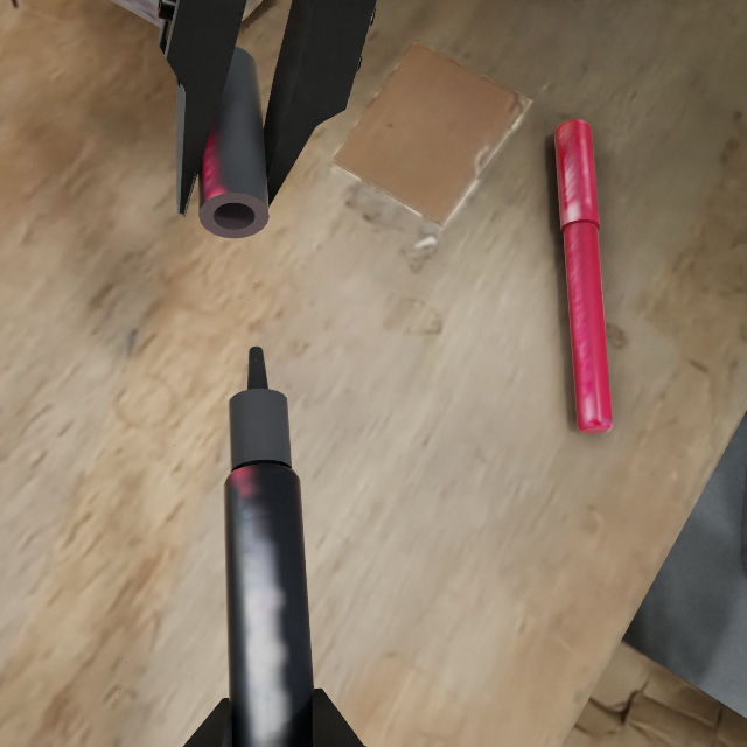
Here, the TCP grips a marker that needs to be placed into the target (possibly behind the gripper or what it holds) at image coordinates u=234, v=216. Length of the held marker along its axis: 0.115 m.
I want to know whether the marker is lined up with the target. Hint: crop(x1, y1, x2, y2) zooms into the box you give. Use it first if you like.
crop(60, 90, 510, 540)
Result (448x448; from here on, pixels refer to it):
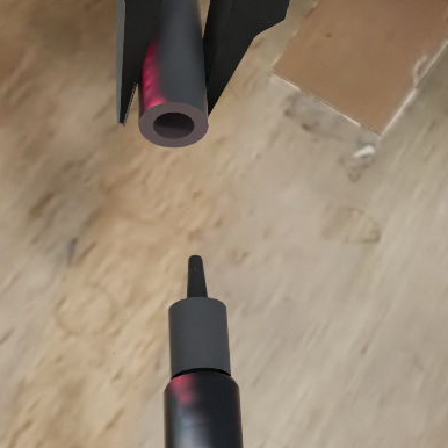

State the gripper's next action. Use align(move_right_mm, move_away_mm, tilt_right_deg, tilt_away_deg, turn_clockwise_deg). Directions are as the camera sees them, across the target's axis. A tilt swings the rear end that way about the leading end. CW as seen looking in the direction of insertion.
align(-3.1, -3.4, 0, -1, 0)

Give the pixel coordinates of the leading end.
(195,257)

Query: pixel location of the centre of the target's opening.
(173,125)

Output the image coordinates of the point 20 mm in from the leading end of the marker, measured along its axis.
(199,345)

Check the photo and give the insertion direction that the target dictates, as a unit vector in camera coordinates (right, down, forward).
[-0.11, -0.86, 0.49]

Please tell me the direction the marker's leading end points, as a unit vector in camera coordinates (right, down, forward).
[-0.11, -0.87, 0.48]

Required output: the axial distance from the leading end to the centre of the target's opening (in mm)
32.6

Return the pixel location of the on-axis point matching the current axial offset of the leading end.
(179,249)

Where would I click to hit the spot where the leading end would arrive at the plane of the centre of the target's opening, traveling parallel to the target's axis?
(188,135)
